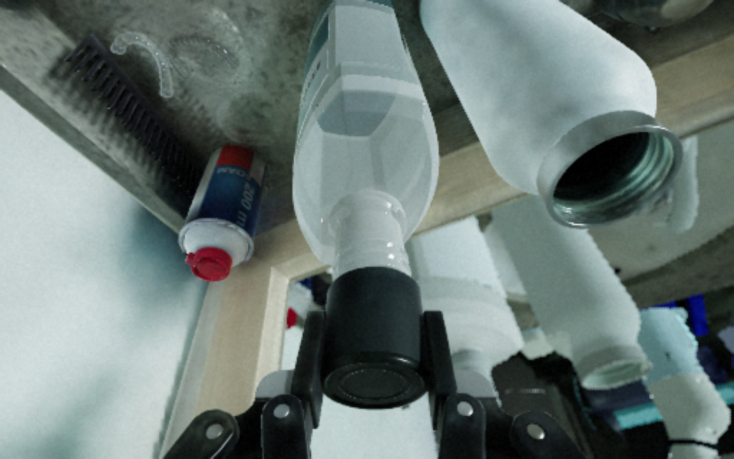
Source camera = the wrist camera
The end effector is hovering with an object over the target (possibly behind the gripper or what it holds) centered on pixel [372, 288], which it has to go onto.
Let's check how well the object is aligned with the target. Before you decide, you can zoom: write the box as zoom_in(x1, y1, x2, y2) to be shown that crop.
zoom_in(290, 210, 480, 400)
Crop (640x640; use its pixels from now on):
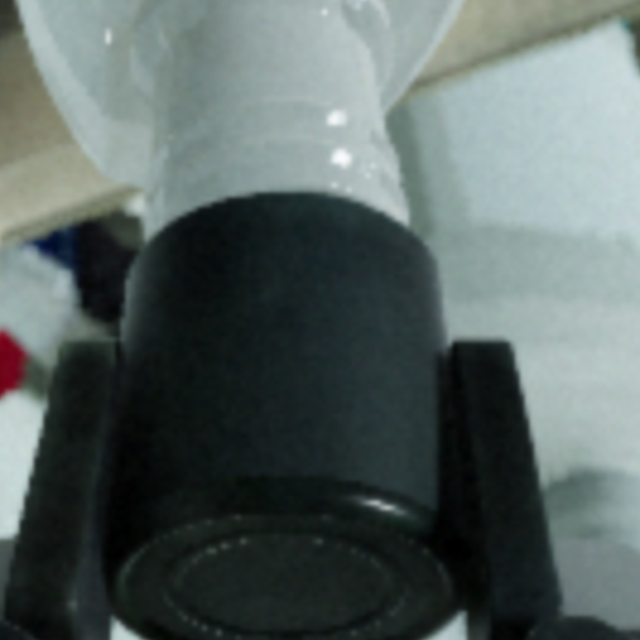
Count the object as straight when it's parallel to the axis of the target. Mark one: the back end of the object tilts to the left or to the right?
left
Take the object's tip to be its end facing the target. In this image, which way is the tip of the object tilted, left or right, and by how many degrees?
Right, 5 degrees
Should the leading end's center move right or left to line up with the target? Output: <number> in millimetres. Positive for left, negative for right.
0.4
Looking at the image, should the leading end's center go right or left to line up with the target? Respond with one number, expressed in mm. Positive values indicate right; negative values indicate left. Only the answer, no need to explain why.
-0.4
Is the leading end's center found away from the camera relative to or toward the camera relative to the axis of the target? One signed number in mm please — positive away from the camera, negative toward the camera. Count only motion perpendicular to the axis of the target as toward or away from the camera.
-0.8
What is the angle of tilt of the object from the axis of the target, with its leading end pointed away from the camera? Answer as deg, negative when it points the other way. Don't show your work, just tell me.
3
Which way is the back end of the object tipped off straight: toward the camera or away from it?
The back end is tipped toward the camera.
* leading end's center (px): (284, 294)
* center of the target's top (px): (278, 265)
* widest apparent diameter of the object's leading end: 316 px
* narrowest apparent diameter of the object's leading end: 194 px
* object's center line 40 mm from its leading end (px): (283, 590)
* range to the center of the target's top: 17.6 cm
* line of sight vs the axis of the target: 54 deg
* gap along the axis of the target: 5.3 mm
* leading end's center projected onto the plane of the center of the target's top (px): (281, 261)
